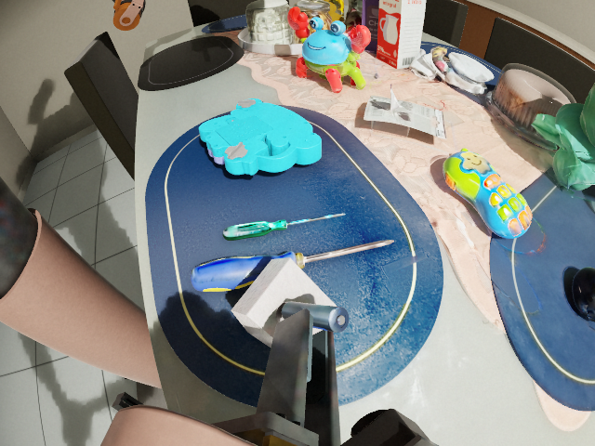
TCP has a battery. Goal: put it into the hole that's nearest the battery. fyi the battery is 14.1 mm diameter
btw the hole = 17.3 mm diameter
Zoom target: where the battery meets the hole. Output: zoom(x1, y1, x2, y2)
zoom(260, 270, 360, 370)
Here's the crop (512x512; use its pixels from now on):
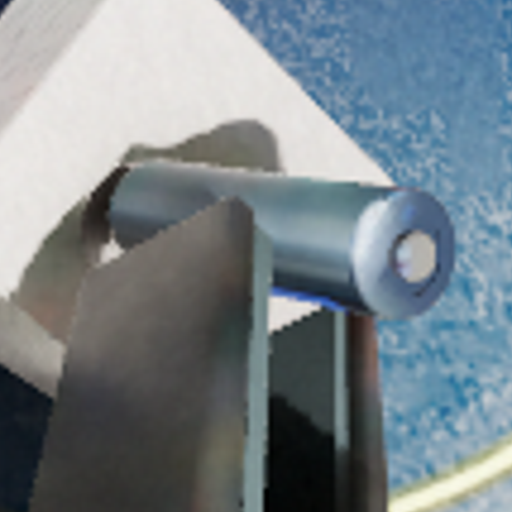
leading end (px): [153, 212]
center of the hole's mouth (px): [139, 227]
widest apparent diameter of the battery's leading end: 108 px
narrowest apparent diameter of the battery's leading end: 92 px
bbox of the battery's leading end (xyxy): [106, 159, 199, 265]
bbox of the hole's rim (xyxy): [81, 161, 194, 291]
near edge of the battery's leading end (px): [107, 203]
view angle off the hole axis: 32 degrees
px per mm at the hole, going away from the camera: 6.5
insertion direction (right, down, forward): [-0.55, 0.16, 0.82]
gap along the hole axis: 2.8 mm
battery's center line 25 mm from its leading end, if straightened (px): [268, 233]
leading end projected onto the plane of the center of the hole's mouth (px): [142, 210]
